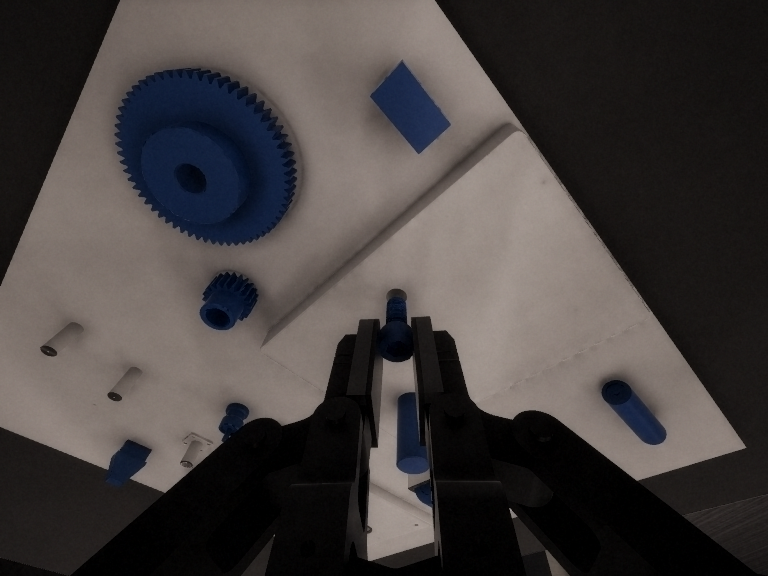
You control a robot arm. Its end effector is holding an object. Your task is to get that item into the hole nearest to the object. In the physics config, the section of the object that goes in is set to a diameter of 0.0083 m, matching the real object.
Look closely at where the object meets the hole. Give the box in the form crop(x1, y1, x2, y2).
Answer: crop(360, 270, 460, 370)
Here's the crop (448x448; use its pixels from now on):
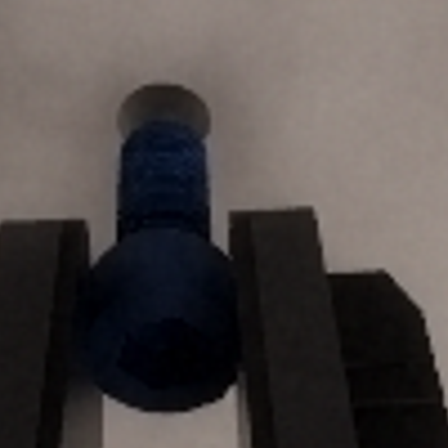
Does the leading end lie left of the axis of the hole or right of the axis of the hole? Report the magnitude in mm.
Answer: 0.1 mm right
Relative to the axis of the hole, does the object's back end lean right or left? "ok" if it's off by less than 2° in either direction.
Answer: ok
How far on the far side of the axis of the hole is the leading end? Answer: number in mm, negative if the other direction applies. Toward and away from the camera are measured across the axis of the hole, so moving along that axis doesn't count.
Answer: -0.8
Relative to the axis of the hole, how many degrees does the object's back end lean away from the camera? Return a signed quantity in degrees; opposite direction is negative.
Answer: -4
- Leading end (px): (163, 155)
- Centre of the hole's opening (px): (163, 122)
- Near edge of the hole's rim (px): (164, 84)
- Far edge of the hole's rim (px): (162, 158)
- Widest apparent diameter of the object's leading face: 88 px
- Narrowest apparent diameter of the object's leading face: 73 px
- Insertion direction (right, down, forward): [0.05, -0.58, 0.82]
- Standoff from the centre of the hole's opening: 6.3 mm
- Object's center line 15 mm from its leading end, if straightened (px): (159, 262)
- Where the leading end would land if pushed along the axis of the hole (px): (164, 115)
